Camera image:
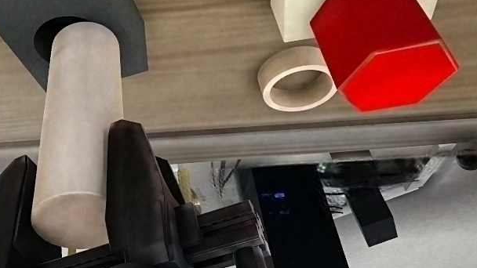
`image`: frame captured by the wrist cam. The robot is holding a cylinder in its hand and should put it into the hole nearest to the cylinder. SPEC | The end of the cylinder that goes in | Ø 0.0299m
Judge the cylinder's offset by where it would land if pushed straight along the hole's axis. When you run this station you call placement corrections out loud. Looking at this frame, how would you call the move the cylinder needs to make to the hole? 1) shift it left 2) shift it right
1
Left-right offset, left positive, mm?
-7.2 mm
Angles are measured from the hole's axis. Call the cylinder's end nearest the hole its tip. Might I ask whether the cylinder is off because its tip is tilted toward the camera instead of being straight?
No
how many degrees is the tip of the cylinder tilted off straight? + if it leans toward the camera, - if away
-8°
